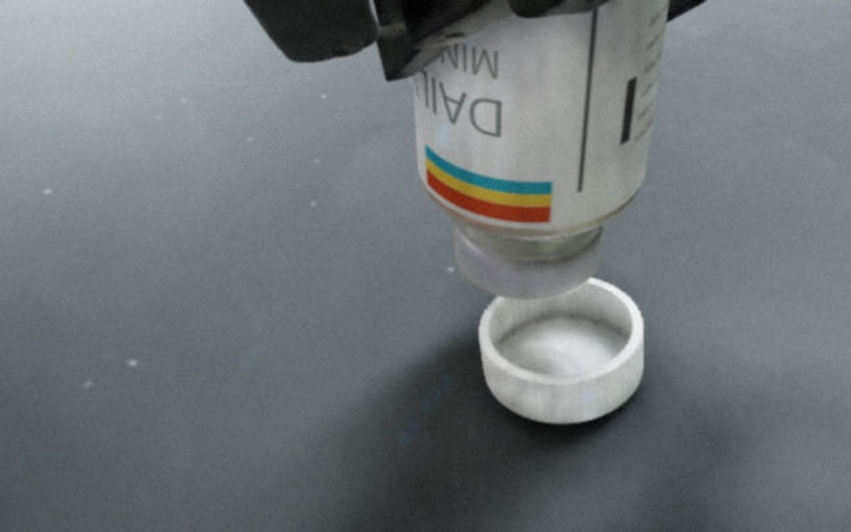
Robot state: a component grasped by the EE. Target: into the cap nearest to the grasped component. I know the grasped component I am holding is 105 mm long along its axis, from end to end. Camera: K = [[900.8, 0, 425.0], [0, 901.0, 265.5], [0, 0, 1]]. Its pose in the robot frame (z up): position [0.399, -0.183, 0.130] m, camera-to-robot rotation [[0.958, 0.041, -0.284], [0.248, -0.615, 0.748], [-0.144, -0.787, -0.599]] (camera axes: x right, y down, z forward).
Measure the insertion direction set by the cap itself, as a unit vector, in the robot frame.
[0.00, 0.00, -1.00]
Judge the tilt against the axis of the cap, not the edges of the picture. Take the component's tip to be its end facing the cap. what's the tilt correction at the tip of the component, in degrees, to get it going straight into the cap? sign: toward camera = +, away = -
+3.4°
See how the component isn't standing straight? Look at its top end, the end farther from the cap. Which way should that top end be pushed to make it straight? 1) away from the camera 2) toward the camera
1
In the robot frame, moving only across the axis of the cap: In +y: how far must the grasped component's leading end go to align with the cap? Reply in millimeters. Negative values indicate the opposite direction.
-8.2
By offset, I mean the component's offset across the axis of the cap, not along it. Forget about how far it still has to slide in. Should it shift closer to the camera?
Yes
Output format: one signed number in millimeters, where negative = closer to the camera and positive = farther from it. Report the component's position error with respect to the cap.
9.7
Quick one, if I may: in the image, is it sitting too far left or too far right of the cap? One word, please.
left
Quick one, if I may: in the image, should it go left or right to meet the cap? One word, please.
right
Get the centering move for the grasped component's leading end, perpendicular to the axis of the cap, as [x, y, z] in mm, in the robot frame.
[8.3, -8.2, 0.0]
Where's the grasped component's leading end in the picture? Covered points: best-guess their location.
(526, 251)
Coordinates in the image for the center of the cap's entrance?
(559, 324)
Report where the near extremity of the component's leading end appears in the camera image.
(529, 300)
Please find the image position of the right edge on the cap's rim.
(633, 319)
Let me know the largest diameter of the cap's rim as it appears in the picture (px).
144
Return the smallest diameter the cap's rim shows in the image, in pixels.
95
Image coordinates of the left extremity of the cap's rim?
(487, 330)
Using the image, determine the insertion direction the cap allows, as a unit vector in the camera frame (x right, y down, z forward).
[0.14, 0.79, 0.60]
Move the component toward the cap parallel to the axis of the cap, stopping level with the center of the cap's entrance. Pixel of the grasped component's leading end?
(531, 301)
